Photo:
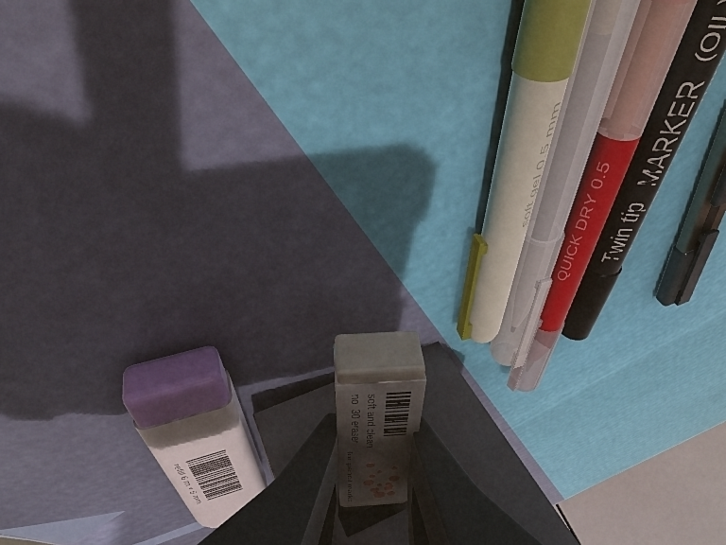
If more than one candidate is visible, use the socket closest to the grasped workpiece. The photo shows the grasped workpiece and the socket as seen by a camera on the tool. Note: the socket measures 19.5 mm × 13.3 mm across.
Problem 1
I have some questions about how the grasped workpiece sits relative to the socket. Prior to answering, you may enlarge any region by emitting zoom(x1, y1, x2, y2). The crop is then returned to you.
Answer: zoom(230, 285, 490, 545)
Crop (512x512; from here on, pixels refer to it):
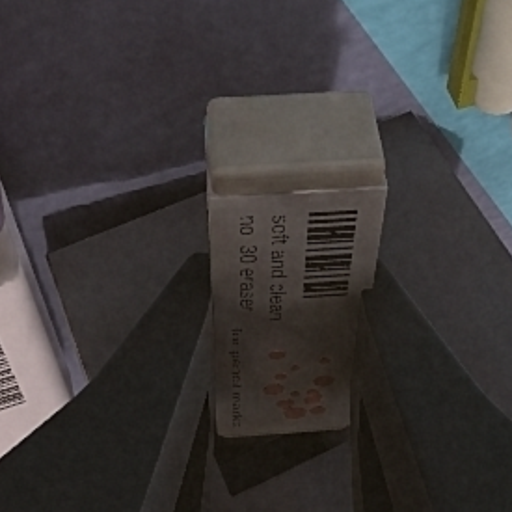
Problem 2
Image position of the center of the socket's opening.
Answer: (278, 415)
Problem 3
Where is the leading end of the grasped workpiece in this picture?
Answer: (280, 398)
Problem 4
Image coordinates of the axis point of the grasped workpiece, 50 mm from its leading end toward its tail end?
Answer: (293, 135)
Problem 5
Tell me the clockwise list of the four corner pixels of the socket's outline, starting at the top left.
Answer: (191, 400), (321, 341), (367, 430), (231, 498)
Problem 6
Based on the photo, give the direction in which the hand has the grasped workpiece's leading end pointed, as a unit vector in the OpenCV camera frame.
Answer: [-0.01, 0.76, 0.65]
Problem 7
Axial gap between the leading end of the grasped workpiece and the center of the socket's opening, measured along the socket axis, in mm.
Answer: 9.9 mm
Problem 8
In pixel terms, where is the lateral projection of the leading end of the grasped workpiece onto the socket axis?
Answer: (279, 385)
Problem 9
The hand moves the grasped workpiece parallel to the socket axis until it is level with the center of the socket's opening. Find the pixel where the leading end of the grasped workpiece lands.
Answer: (279, 427)
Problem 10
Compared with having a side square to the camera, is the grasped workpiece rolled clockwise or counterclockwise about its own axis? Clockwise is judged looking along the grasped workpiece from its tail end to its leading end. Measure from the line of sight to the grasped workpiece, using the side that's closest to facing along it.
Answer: counterclockwise
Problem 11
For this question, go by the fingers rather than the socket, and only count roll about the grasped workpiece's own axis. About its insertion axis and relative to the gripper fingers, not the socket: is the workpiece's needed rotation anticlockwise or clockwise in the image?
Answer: clockwise
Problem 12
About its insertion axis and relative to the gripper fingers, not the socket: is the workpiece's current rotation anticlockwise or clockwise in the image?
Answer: anticlockwise
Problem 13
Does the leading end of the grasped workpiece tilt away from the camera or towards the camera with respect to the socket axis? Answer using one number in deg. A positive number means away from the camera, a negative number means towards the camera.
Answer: -5
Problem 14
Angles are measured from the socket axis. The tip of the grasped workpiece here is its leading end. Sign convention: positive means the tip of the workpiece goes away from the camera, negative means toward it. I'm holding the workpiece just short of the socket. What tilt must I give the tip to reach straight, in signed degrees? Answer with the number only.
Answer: 5
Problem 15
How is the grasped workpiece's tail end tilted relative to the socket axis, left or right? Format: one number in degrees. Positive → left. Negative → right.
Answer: 0
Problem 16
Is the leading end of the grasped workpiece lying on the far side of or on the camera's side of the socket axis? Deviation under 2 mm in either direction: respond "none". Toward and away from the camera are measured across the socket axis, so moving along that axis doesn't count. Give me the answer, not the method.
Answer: none
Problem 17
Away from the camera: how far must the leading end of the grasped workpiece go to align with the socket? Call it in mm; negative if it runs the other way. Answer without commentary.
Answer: +1.6
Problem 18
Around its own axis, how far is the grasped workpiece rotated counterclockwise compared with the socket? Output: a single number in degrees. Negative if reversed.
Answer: -20
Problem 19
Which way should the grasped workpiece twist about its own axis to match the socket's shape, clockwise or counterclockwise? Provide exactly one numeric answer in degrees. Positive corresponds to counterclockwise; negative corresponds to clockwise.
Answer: +20
